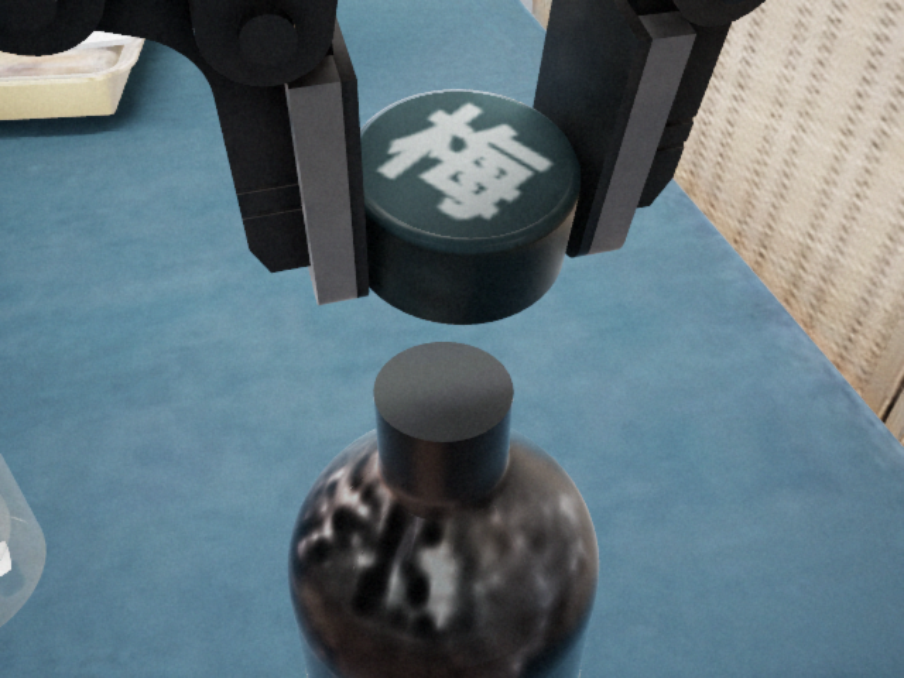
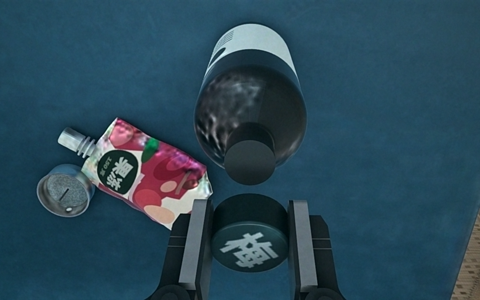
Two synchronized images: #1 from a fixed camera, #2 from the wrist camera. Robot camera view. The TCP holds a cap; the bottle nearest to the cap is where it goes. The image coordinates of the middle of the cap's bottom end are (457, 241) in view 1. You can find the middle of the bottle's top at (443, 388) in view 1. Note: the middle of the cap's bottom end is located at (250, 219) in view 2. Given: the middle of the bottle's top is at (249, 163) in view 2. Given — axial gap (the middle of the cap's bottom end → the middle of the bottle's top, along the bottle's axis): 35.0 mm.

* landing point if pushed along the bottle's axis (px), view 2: (250, 174)
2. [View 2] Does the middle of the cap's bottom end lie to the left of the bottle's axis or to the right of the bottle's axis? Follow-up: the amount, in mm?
right, 0.6 mm
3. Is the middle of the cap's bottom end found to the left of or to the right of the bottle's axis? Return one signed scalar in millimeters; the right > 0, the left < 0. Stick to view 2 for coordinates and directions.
0.6
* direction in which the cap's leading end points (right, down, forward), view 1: [-0.05, 0.59, 0.80]
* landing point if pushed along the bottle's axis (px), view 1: (456, 412)
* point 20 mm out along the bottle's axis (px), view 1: (443, 298)
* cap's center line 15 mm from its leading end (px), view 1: (464, 159)
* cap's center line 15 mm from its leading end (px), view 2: (249, 250)
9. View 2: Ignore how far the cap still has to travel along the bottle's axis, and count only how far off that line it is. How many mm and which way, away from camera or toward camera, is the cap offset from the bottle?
6.0 mm away from the camera.
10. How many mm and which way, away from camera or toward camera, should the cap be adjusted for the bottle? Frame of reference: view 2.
6.0 mm toward the camera.
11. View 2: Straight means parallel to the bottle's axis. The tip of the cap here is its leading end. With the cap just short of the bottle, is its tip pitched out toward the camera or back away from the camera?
Out toward the camera
